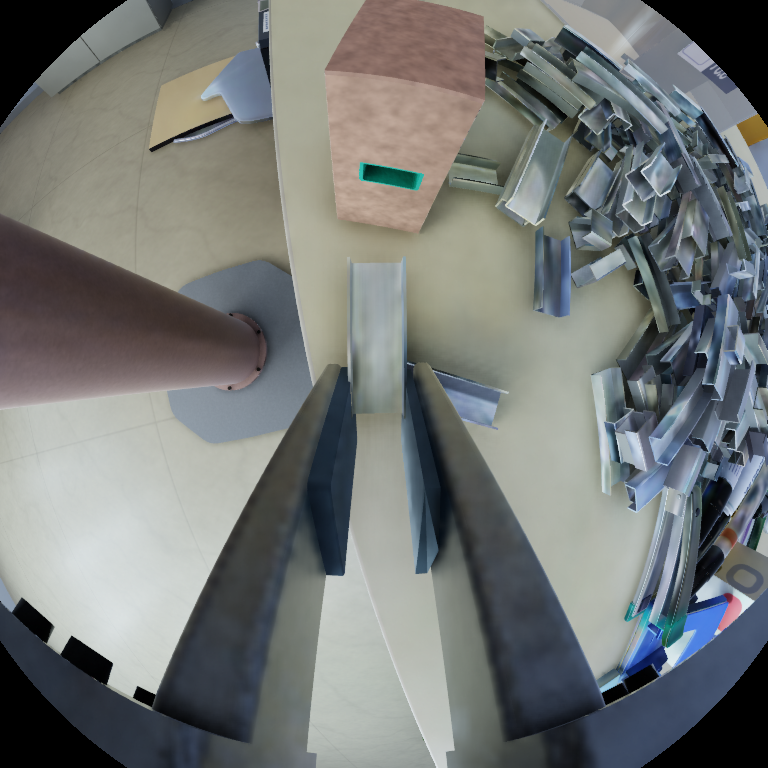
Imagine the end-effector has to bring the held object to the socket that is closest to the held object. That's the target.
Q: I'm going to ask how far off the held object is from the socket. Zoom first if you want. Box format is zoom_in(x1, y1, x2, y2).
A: zoom_in(140, 110, 510, 480)
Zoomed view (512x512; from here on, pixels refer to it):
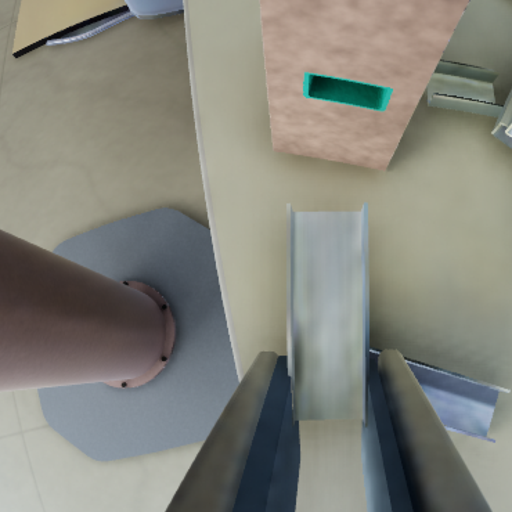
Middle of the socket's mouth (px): (346, 92)
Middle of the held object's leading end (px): (327, 207)
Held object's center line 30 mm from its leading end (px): (328, 392)
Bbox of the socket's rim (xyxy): [307, 74, 387, 110]
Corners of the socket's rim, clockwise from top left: (309, 74), (387, 89), (380, 110), (307, 96)
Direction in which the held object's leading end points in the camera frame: [-0.01, -0.99, -0.12]
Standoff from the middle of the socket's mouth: 23.7 mm
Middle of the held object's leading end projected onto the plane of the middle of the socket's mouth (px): (350, 92)

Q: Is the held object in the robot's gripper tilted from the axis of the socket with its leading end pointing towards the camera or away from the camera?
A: Towards

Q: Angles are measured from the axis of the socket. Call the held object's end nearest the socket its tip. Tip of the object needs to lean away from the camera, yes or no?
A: Yes

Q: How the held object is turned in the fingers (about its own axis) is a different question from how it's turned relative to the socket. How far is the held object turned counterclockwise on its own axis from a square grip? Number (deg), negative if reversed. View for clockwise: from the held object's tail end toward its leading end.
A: -1

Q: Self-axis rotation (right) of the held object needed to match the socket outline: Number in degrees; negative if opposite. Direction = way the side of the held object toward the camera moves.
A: 3

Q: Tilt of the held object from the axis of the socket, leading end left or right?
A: Left
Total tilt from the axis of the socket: 12°
